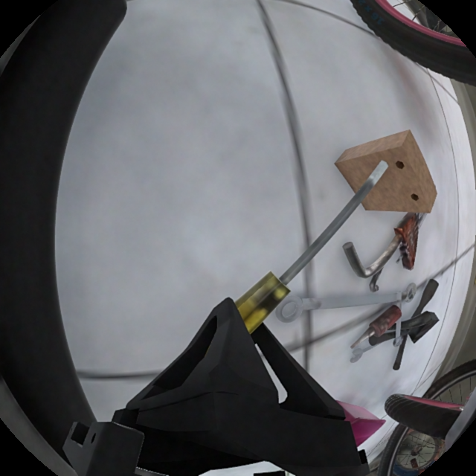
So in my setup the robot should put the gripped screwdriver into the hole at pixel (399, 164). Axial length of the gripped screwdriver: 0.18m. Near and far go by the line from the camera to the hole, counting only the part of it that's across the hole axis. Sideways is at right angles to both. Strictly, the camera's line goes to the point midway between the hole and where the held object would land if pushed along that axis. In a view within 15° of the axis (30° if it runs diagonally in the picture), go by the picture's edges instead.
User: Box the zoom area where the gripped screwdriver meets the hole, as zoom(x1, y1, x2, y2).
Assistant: zoom(300, 100, 430, 230)
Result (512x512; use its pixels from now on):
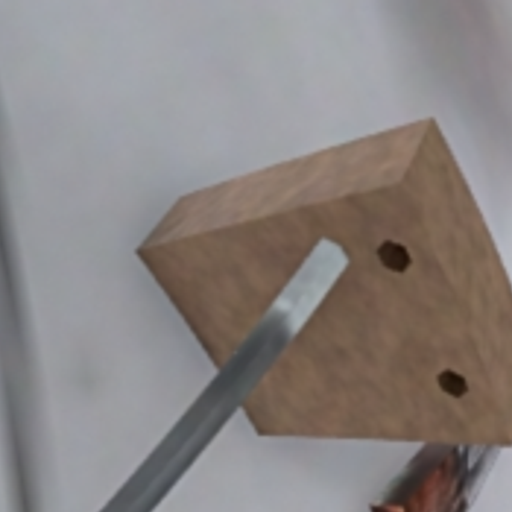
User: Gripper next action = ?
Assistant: Swing the gripped screwdriver's tail end 3° right and 7° toward the camera, pivoting on its leading end. Move the gripped screwdriver 9.8 mm right and 15.2 mm away from the camera. Then slide it straight in.
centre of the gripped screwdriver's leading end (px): [332, 253]
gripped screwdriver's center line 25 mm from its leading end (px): [258, 355]
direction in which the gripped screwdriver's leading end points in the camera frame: [0.69, -0.72, -0.07]
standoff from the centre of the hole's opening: 25.0 mm
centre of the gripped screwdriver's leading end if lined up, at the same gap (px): [349, 338]
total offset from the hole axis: 18.1 mm
